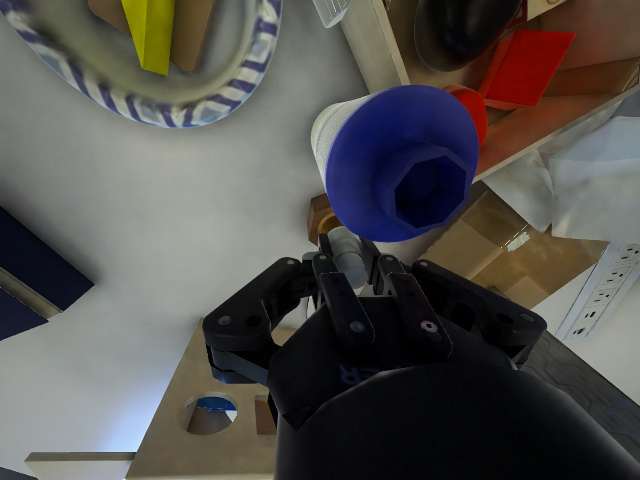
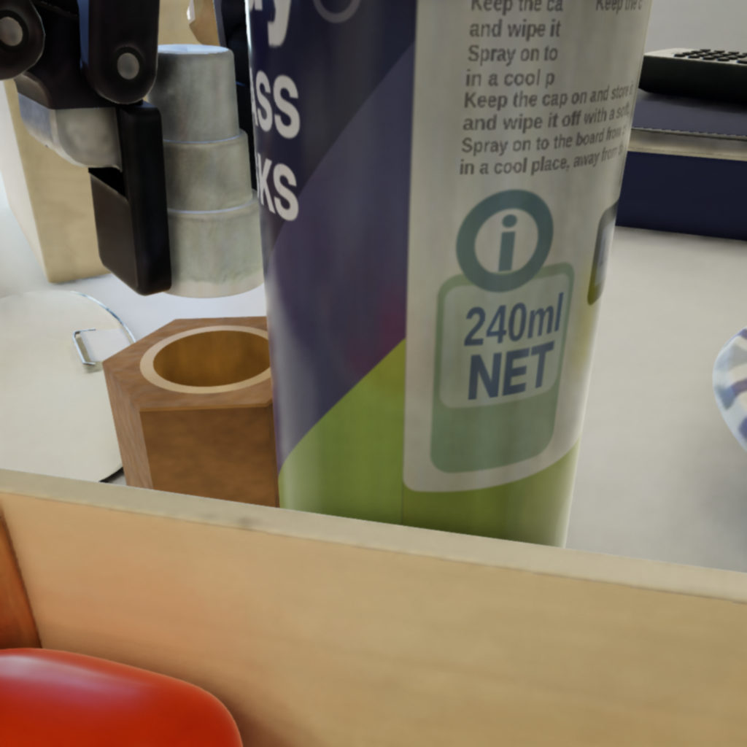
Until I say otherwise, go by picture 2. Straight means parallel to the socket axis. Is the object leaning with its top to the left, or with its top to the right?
Top to the right

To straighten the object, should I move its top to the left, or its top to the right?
Top to the left
